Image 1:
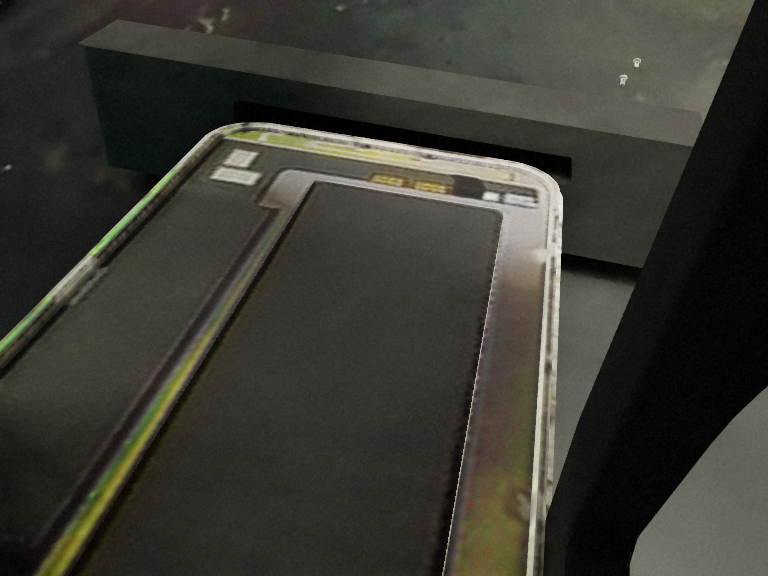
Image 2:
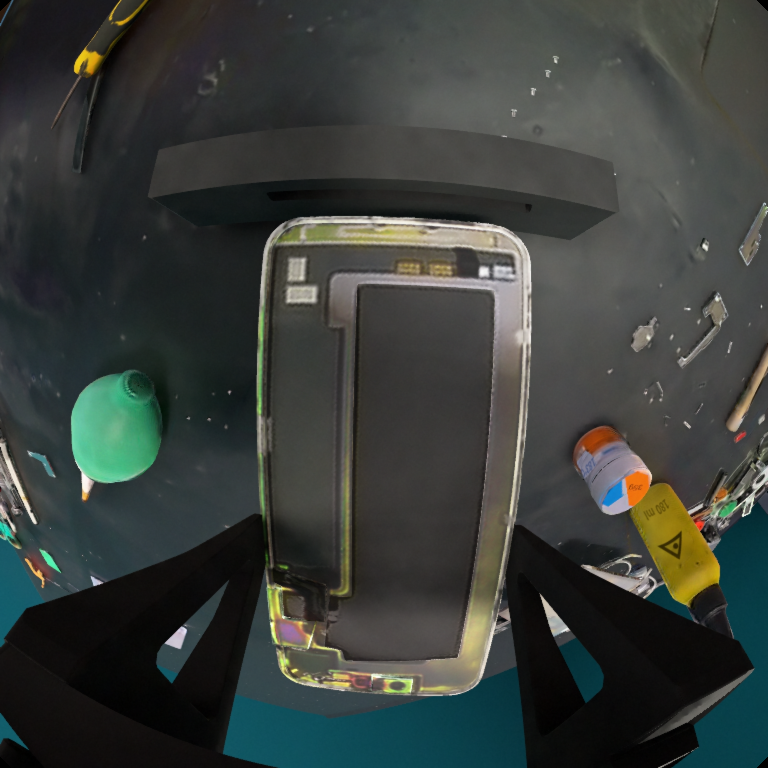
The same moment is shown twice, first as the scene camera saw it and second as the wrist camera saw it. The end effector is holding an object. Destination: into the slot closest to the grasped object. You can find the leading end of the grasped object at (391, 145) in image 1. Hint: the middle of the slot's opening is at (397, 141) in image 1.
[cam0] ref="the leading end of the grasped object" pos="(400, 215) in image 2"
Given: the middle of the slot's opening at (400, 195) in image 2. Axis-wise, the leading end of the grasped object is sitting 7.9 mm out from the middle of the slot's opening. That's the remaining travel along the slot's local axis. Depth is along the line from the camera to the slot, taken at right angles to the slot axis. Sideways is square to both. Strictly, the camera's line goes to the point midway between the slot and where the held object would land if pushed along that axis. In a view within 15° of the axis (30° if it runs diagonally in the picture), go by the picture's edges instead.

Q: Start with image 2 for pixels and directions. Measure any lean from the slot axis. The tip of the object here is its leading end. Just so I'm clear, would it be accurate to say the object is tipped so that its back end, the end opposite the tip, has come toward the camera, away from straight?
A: Yes
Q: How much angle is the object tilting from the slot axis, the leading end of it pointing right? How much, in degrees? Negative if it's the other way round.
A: 0
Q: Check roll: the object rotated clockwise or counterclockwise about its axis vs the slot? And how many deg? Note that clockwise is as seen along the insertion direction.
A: 1° counterclockwise
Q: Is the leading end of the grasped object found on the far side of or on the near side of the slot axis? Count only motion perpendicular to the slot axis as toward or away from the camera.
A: Near side
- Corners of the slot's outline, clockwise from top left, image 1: (233, 99), (576, 158), (569, 186), (235, 126)
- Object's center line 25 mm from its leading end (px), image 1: (361, 201)
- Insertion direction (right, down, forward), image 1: [0.23, -0.61, 0.76]
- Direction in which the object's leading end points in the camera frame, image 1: [0.24, -0.59, 0.77]
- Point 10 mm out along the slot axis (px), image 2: (399, 226)
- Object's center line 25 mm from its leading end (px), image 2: (396, 301)
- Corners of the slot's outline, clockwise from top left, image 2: (265, 192), (536, 205), (528, 213), (272, 201)
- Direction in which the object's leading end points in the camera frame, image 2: [0.05, -1.00, -0.06]
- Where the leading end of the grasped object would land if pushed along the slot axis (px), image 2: (401, 191)
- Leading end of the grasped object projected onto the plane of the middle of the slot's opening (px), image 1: (398, 130)
